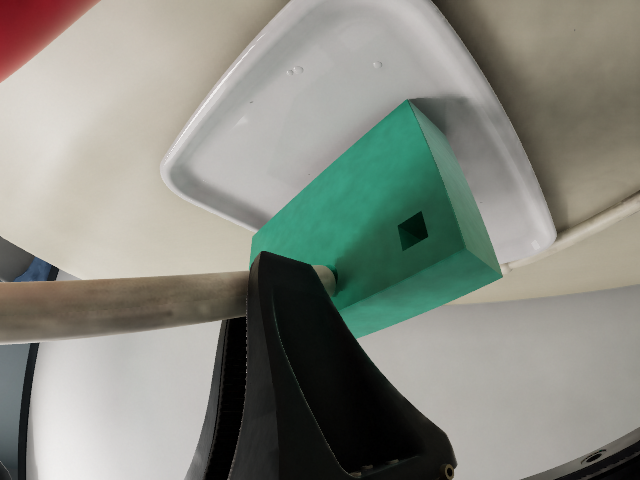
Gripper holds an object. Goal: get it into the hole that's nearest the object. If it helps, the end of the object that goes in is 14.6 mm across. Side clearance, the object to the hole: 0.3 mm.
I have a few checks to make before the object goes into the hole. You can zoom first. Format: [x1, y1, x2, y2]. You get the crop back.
[210, 180, 390, 360]
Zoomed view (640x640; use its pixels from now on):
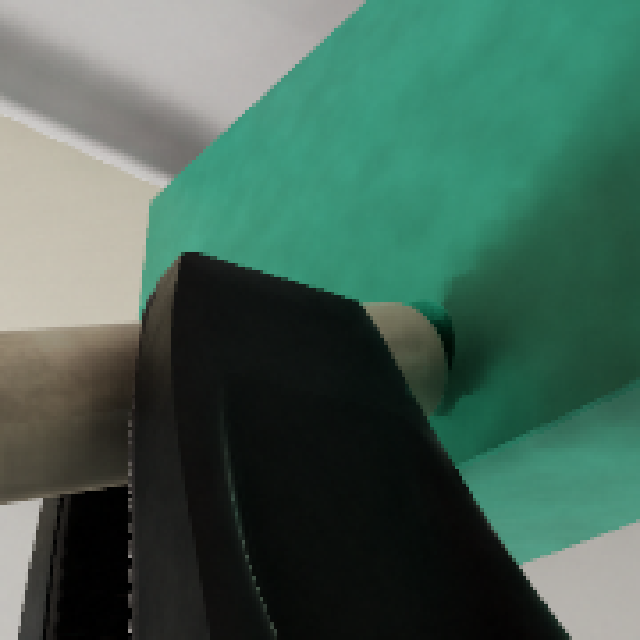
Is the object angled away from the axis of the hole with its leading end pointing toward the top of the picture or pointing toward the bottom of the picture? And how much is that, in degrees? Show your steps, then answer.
Leading end at (408, 364)
30 mm back along its center line: (195, 393)
If it were straight, that would be at (178, 281)
The difference has a component of 96.7 px toward the bottom of the picture
At about 10.22 px/mm, that's 96.7 / 10.22 = 9.5 mm
Its back end leans asin(9.5 / 30) = 18° that way, so its leading end points toward the top of the picture
So: 18° up
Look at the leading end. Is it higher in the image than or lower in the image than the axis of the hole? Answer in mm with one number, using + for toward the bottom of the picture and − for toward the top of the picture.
0.4
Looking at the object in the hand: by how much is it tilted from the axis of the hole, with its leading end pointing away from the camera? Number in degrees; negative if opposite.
15
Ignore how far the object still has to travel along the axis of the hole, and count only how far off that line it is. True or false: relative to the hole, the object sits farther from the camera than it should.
False
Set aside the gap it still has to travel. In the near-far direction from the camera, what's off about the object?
It's too near the camera.
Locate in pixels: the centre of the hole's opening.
(410, 362)
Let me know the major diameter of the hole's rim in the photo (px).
130
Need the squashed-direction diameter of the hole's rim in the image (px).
76
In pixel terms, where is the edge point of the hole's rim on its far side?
(376, 350)
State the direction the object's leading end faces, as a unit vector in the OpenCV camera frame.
[0.68, 0.00, 0.73]
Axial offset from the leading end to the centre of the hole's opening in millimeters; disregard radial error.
2.5 mm
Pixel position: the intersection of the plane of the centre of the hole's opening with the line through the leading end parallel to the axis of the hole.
(425, 370)
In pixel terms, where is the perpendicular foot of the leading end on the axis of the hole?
(394, 356)
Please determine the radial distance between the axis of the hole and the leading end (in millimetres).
3.3
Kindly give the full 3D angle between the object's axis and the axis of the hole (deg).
23
